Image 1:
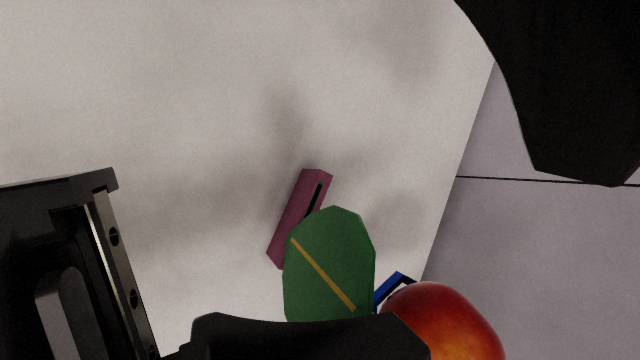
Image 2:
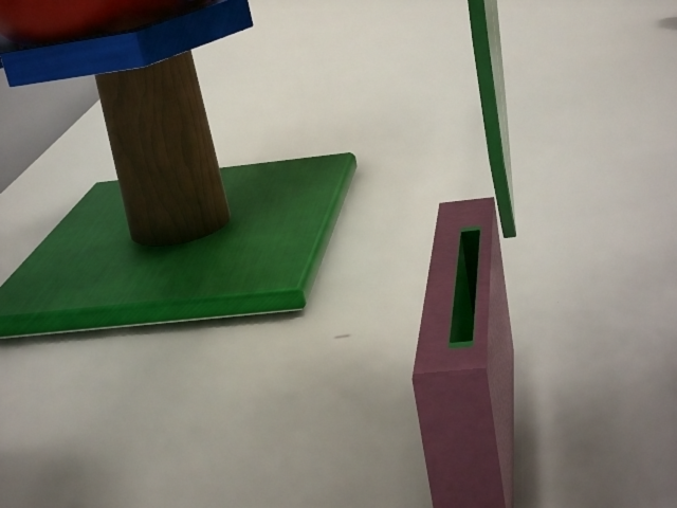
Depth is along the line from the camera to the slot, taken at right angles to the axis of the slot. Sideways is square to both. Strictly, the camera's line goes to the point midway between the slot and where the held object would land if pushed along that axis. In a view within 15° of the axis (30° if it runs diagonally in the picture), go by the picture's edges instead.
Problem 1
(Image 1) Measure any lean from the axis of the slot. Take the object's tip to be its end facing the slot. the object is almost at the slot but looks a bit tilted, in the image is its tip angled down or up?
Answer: its tip is angled up.
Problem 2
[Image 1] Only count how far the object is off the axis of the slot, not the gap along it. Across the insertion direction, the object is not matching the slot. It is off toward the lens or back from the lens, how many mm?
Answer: Toward the lens, 6.1 mm.
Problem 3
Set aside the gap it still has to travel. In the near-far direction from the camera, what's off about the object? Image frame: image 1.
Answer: It's too near the camera.
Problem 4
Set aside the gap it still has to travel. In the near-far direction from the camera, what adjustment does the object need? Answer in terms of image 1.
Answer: Move it farther from the camera.
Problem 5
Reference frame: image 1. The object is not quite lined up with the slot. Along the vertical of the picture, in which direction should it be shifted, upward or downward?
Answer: Upward
